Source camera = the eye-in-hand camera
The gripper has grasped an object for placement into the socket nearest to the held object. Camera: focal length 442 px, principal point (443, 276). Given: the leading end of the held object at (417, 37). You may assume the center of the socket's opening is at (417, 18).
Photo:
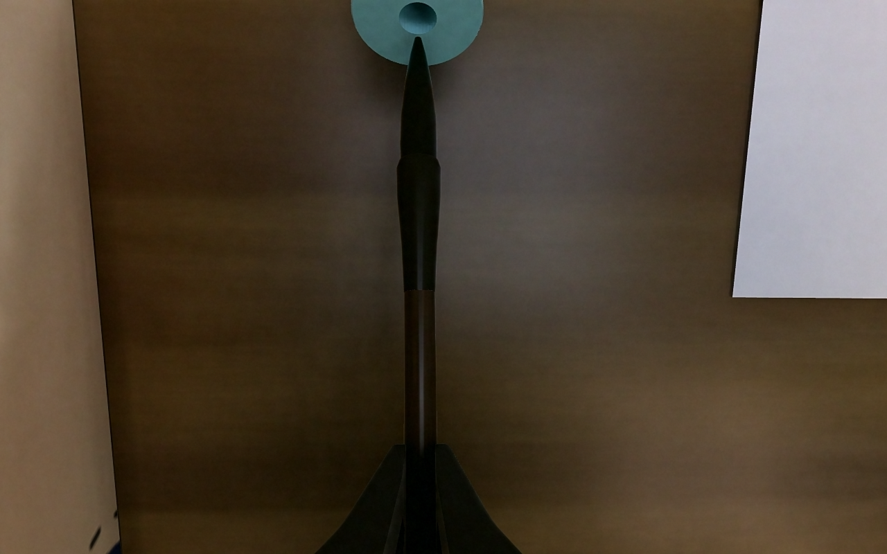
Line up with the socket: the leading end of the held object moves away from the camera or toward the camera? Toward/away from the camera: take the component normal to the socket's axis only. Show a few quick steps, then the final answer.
Leading end at (417, 37), socket at (417, 18)
Gap along the axis ≈ 1.8 mm
Pushed straight in, it lands at (417, 31)
Its miss has a component of 13.1 px away from the camera
Scale that way ≈ 2.95 px/mm
Offset = 13.1 / 2.95 = 4.4 mm
Answer: toward

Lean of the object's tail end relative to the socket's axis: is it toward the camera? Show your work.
If it were straight, the object would be seen about 45° from end-on
It's seen about 51° from end-on
Its tail end leans 51 - 45 = 6° away from the camera, so its leading end points toward the camera
Answer: no
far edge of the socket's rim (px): (418, 34)
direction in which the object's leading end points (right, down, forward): [-0.02, -0.98, 0.19]
